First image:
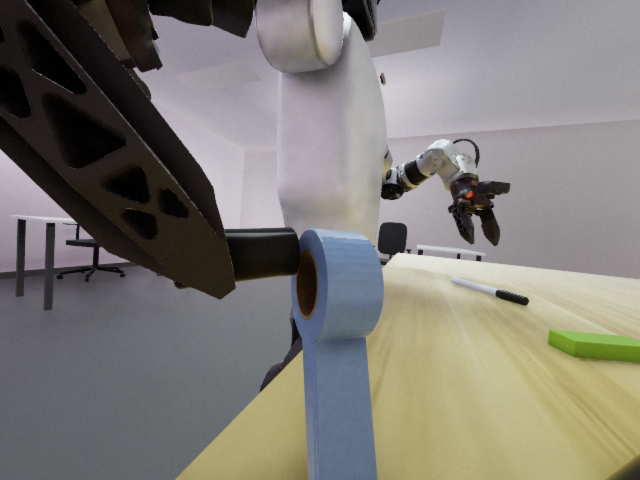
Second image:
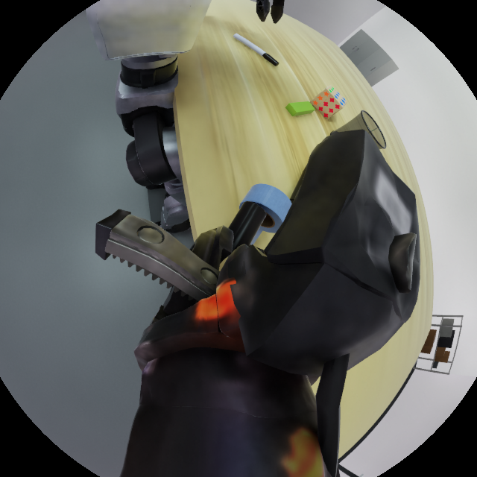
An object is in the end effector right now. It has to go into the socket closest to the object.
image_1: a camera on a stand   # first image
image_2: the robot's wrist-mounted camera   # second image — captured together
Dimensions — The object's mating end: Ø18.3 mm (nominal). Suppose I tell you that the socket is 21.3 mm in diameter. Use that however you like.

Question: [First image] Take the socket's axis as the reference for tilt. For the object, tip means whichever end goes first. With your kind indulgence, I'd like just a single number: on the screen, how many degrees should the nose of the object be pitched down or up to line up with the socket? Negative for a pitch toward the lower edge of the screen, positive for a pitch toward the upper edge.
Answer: -6.9°
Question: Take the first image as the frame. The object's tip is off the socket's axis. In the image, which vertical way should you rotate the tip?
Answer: Down
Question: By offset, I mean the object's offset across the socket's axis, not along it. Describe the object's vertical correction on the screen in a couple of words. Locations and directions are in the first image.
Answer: Move it down
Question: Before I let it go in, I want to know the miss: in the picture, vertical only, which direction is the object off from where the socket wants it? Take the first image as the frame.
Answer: Up
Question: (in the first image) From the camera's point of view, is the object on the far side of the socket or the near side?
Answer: The far side
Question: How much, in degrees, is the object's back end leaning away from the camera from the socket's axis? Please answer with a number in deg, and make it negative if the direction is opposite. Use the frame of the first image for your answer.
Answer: -1.4
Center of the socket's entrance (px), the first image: (305, 283)
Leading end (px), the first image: (293, 250)
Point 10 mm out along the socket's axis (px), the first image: (276, 283)
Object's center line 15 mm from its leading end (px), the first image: (252, 254)
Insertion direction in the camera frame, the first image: [0.93, 0.06, 0.37]
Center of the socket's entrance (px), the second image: (260, 218)
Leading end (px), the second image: (255, 208)
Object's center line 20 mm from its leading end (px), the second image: (241, 232)
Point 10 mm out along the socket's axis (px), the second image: (254, 228)
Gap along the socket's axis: 2.5 mm
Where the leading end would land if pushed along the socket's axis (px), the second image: (256, 206)
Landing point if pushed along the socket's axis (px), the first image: (299, 251)
